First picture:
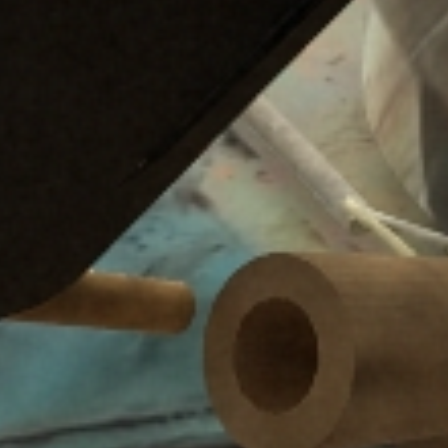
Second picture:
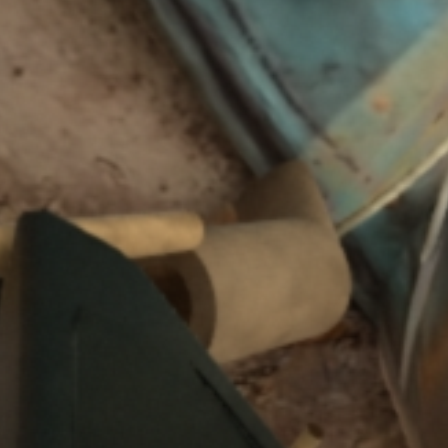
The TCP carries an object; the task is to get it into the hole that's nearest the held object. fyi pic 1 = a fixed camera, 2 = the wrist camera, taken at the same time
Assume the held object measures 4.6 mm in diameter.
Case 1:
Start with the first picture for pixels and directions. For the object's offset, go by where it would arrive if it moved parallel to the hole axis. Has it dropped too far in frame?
No
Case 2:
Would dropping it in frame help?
Yes
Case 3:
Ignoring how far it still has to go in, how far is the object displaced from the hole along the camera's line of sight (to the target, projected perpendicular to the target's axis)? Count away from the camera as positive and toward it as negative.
+9.8 mm
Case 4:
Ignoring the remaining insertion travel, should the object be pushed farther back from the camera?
No.
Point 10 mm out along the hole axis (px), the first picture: (188,360)
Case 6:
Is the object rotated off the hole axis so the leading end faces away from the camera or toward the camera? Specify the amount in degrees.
Toward, 1°
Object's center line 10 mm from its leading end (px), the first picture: (86,298)
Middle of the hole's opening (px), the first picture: (274,354)
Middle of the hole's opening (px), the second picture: (161,302)
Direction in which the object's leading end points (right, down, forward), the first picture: [0.58, 0.24, 0.77]
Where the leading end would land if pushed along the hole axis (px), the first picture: (190,308)
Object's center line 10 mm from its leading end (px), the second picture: (132,235)
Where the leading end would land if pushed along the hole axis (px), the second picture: (196,229)
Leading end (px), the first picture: (177,308)
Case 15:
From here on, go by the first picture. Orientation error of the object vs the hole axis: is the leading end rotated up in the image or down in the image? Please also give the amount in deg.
Down, 5°
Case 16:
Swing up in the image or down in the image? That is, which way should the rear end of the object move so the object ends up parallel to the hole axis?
Down
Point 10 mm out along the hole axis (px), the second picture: (101,314)
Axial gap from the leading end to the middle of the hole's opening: 1.6 mm
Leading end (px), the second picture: (187,229)
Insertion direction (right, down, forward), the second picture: [0.69, 0.07, 0.72]
